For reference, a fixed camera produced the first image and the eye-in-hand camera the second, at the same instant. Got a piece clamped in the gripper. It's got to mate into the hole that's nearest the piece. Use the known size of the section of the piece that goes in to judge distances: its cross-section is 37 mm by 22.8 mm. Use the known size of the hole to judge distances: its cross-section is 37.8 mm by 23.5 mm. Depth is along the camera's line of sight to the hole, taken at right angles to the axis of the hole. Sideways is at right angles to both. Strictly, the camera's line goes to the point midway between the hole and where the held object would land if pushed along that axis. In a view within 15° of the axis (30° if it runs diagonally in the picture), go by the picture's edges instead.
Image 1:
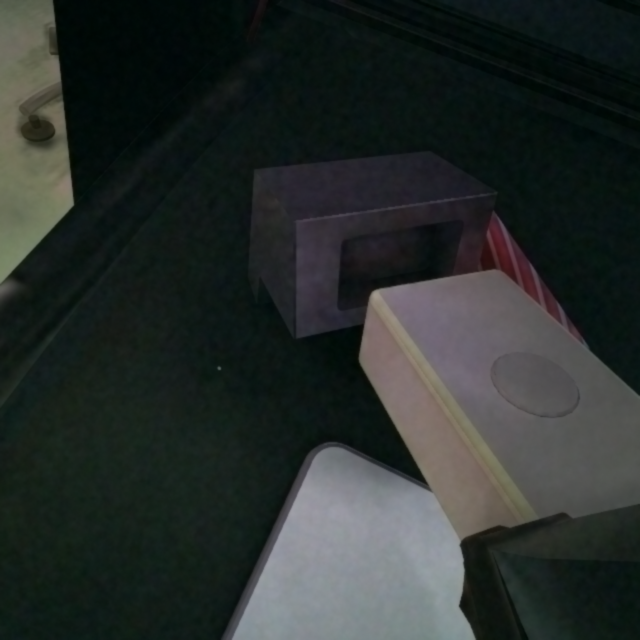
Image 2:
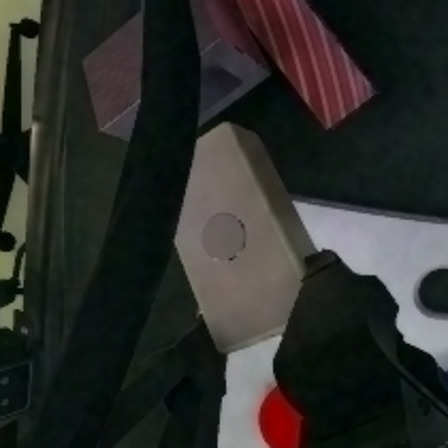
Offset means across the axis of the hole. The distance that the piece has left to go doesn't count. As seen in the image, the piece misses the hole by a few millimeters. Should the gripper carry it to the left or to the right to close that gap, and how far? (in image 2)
To the right, 2.6 mm

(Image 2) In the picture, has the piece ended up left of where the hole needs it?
Yes

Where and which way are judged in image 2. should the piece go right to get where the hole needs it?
yes

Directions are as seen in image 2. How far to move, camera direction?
2.6 mm toward the camera.

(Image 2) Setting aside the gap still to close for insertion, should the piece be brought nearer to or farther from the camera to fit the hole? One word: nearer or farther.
nearer

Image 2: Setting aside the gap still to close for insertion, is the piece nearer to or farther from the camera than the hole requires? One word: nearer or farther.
farther

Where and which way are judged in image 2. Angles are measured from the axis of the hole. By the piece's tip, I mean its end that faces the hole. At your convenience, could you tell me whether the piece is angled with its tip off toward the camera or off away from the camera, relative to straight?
Toward

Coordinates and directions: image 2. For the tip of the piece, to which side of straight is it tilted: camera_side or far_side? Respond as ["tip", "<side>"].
["tip", "camera_side"]

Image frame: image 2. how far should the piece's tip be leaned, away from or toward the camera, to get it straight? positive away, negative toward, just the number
+4°
